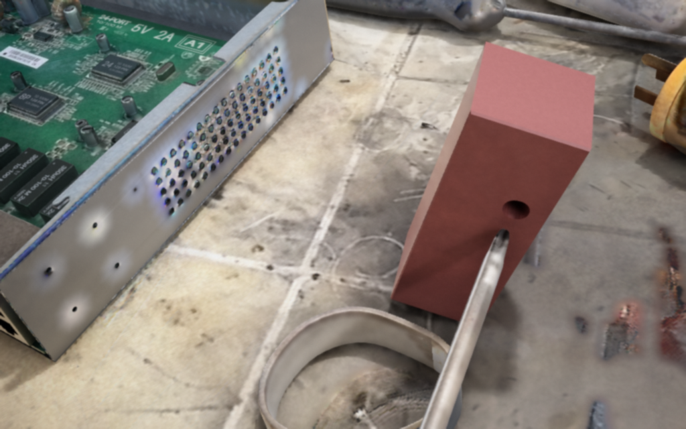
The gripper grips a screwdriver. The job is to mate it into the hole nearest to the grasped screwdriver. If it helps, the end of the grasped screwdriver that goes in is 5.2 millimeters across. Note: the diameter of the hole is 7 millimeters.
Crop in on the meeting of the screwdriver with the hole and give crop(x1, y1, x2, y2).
crop(420, 160, 600, 340)
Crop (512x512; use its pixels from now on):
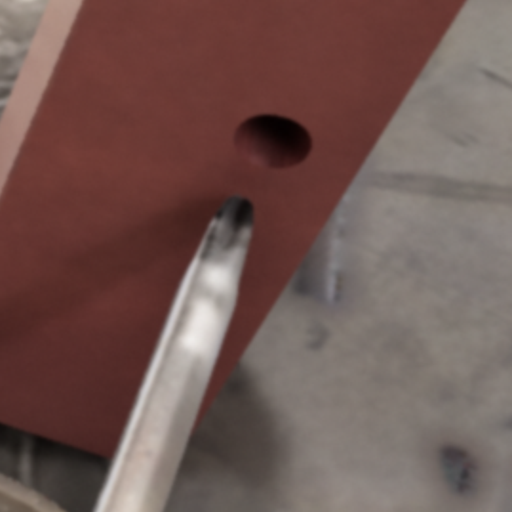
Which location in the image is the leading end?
(242, 199)
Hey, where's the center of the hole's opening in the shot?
(272, 141)
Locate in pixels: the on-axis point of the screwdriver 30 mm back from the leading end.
(154, 435)
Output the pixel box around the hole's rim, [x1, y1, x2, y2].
[233, 114, 311, 168]
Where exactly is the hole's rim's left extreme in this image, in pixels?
(232, 136)
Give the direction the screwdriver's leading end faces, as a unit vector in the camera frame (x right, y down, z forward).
[0.39, -0.65, 0.65]
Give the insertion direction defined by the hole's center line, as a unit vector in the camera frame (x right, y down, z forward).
[0.25, -0.72, 0.64]
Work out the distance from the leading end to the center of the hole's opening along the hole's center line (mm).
1.1 mm
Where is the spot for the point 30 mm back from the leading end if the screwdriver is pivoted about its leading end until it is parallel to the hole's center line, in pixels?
(202, 461)
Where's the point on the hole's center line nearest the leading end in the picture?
(271, 150)
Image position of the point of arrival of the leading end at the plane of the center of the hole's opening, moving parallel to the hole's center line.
(243, 190)
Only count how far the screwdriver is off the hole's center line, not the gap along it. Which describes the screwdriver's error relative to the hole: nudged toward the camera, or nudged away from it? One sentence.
It's nudged away from the camera.
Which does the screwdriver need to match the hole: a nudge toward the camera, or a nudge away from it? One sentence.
It needs a nudge toward the camera.
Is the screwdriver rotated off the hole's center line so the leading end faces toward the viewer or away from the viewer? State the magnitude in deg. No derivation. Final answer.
away, 4 deg
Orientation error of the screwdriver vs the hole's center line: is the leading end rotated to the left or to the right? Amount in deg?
right, 8 deg
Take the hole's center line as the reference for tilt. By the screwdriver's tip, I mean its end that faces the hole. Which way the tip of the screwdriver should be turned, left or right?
It should be turned to the left.
